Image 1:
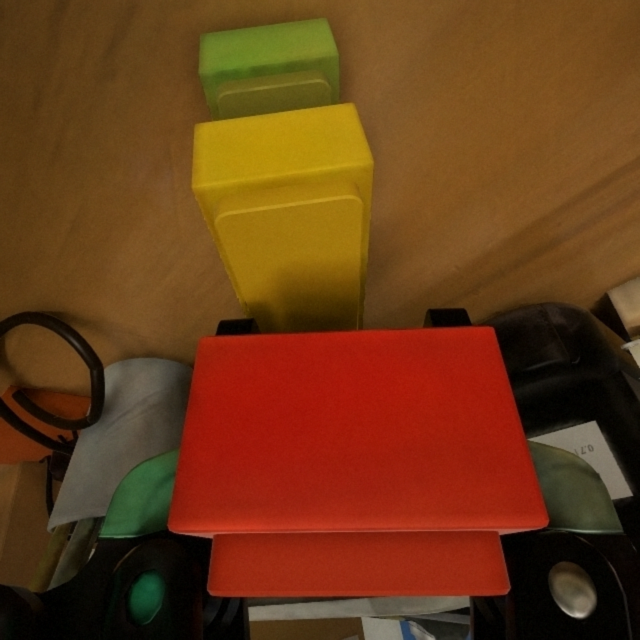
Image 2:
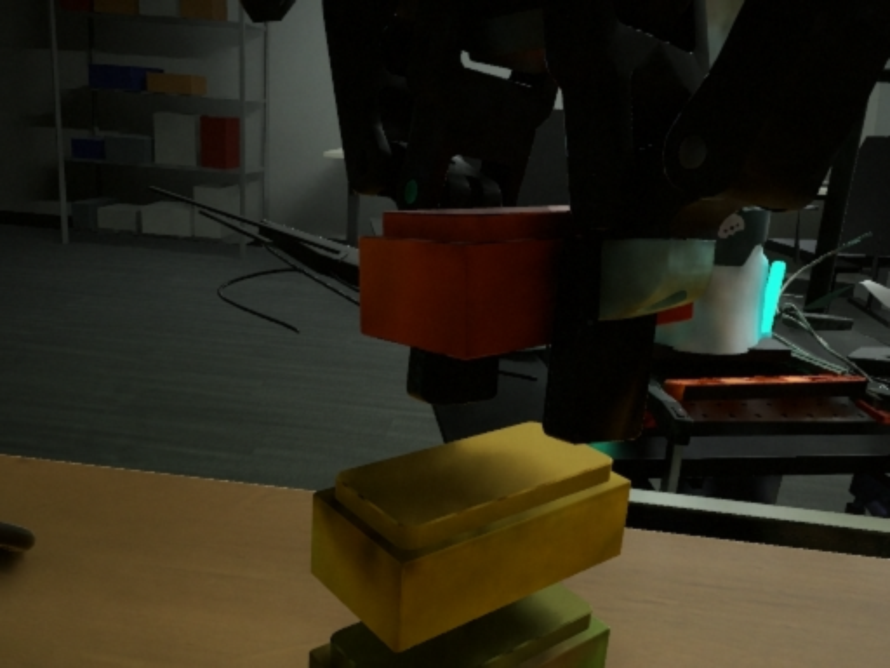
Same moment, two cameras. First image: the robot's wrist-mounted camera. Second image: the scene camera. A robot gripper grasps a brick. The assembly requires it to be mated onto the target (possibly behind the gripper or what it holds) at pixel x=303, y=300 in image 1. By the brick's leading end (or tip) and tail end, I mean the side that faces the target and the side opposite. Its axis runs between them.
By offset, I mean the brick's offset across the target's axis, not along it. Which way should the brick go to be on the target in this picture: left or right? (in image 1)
left
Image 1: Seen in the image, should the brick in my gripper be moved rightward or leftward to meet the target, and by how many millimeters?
Leftward, 4.7 mm
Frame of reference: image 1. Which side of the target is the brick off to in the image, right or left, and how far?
Right, 4.7 mm
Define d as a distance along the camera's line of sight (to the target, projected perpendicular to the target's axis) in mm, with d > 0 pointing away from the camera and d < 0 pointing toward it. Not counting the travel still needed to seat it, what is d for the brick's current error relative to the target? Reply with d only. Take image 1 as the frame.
-7.0
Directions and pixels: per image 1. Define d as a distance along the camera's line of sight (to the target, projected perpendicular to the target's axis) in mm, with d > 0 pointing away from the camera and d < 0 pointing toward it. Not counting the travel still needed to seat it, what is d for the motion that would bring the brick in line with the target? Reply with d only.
7.0
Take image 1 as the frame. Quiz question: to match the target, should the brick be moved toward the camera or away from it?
Away from it
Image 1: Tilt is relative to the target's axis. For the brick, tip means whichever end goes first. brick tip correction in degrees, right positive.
-7
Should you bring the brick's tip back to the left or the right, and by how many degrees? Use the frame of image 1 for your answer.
The left, 7°
